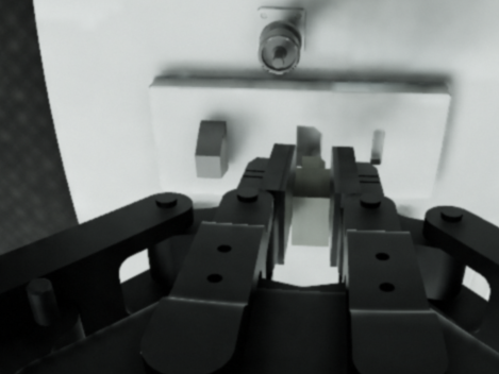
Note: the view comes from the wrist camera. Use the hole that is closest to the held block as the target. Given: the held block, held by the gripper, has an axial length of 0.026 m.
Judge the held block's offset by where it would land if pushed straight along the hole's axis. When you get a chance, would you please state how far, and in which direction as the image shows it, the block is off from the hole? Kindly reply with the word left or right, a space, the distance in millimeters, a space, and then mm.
right 1 mm
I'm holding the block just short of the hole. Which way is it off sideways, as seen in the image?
Right.
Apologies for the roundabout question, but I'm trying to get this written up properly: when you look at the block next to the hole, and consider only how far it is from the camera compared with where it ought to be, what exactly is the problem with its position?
It's too far from the camera
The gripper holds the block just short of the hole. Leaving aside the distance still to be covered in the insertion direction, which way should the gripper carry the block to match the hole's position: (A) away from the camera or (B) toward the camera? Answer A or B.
B
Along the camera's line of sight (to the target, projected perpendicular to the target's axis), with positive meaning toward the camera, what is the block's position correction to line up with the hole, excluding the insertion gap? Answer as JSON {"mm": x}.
{"mm": 1}
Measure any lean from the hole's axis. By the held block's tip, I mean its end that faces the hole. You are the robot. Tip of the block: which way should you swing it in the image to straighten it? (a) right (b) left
b
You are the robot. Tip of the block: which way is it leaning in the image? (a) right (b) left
a
